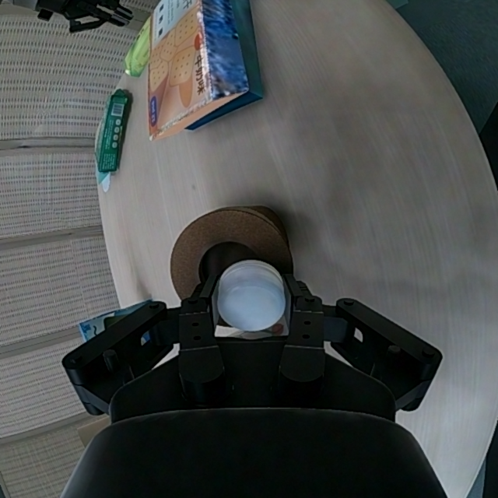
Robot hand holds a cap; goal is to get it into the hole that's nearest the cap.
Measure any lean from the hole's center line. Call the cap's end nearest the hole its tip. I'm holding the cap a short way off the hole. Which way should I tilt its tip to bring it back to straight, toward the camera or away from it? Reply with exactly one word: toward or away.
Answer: away
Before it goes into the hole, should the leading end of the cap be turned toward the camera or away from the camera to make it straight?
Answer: away
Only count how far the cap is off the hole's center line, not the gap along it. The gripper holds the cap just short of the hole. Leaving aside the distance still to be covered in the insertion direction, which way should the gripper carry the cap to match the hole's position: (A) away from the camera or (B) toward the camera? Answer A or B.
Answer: B
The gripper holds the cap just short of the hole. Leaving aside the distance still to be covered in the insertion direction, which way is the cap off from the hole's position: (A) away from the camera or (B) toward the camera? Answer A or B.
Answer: A
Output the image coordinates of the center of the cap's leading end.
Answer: (251, 287)
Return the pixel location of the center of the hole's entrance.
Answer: (230, 273)
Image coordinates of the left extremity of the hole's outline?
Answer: (198, 268)
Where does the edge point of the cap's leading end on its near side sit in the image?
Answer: (256, 260)
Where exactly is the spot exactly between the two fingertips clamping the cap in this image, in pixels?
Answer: (251, 291)
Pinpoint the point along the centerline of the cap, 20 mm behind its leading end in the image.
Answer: (251, 307)
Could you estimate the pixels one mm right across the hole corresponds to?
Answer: 1.5
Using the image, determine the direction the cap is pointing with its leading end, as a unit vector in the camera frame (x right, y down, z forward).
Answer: [-0.01, -0.44, 0.90]
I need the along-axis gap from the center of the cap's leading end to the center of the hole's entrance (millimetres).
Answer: 9 mm
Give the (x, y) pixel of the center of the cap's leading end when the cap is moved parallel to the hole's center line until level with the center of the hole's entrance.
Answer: (251, 282)
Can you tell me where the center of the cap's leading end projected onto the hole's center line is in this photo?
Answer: (229, 277)
